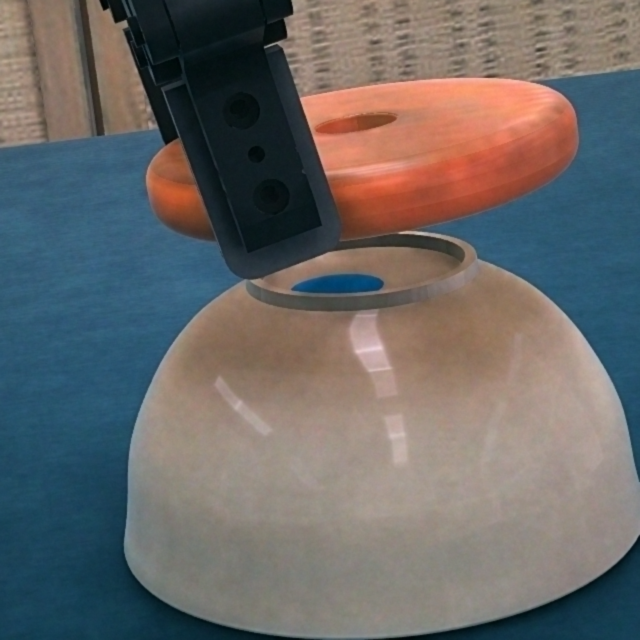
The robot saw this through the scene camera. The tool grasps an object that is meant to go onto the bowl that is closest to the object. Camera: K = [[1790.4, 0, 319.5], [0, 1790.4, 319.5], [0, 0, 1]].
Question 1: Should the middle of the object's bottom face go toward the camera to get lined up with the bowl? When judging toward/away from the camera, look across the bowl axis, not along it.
No
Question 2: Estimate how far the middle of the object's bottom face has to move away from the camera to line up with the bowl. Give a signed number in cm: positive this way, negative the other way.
+1.53
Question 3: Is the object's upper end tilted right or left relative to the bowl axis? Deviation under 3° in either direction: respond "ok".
Left
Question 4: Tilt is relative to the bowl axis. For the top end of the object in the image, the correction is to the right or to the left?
right
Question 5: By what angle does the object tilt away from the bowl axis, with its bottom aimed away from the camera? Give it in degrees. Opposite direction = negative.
0
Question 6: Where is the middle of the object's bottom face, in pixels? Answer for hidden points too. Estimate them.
[366, 187]
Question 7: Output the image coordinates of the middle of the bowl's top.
[360, 261]
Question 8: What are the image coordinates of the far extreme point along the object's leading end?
[361, 144]
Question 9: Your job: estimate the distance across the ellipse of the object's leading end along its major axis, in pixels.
417
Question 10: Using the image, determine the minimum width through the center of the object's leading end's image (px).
97
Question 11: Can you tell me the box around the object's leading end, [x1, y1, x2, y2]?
[161, 135, 573, 250]
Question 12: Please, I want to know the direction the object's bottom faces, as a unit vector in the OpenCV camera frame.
[0.15, 0.94, 0.30]
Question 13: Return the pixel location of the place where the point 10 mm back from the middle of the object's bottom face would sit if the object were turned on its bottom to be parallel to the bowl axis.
[362, 140]
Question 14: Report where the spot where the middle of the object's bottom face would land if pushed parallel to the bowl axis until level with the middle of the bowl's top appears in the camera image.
[373, 280]
